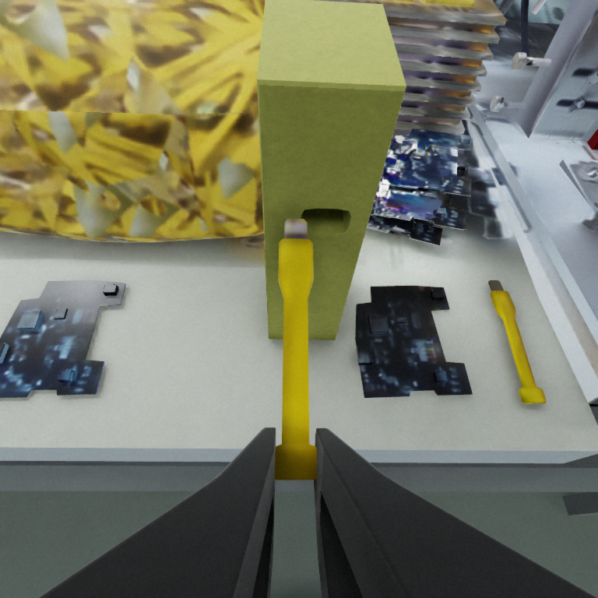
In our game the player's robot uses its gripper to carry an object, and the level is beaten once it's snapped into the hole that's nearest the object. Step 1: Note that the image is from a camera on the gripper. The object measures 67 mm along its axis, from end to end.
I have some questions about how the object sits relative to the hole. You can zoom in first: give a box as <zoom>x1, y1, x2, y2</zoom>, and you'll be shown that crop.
<zoom>160, 130, 400, 370</zoom>
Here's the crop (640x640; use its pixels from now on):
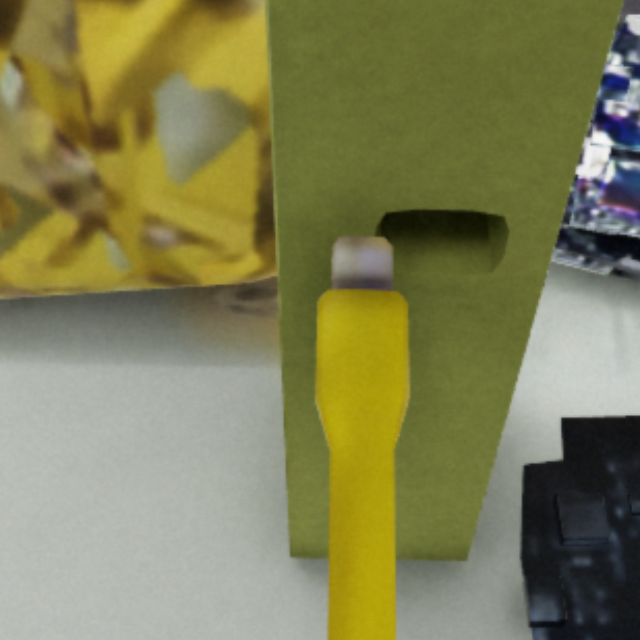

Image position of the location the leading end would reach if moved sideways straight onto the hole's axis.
x=443, y=283

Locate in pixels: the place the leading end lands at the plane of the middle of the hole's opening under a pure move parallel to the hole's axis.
x=362, y=199

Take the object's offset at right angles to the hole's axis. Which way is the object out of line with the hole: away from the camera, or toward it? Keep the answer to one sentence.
It is out of line toward the camera.

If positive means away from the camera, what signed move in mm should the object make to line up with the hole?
+7 mm

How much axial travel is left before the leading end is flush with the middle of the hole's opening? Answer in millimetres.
6 mm

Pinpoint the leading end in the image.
x=362, y=240

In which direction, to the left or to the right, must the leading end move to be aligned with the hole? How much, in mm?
9 mm right

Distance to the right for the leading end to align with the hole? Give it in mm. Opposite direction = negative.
9

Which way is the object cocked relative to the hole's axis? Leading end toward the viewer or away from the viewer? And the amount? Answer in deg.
12 deg toward

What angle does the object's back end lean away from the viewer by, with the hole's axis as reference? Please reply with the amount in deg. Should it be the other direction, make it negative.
12

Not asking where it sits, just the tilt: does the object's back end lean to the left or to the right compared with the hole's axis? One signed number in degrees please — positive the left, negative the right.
1

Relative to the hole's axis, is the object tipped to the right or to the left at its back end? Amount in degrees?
1 deg left

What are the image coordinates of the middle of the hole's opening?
x=440, y=243

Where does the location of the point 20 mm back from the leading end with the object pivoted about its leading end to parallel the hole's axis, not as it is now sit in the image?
x=362, y=392

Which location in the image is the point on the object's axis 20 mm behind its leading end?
x=362, y=413

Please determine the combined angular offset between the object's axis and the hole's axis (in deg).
12
